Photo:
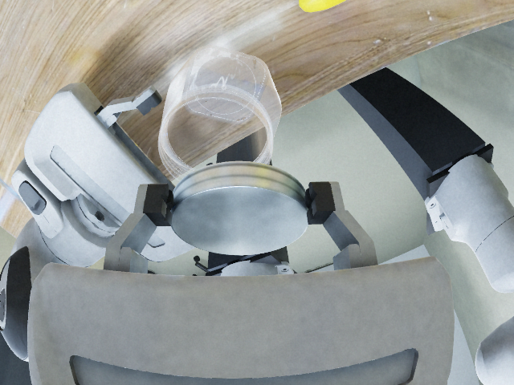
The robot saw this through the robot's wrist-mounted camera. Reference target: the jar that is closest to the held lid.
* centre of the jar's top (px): [214, 151]
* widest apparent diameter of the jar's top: 115 px
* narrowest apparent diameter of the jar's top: 96 px
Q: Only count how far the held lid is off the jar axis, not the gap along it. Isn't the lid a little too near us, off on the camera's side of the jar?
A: No
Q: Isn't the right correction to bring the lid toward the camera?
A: Yes
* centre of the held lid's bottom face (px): [239, 207]
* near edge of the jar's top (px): [216, 96]
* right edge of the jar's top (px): [273, 154]
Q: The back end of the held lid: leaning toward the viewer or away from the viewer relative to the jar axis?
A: away
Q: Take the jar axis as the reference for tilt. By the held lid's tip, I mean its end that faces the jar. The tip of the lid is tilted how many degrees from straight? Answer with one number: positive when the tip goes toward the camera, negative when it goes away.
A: +10°
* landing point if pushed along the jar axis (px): [238, 176]
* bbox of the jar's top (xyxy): [157, 96, 272, 193]
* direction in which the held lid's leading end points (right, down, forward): [-0.04, -0.80, 0.60]
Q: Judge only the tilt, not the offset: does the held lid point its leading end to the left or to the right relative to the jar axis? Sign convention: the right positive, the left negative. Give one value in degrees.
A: 0
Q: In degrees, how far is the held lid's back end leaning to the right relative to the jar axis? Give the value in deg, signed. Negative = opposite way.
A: 0
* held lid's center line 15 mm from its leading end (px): [239, 229]
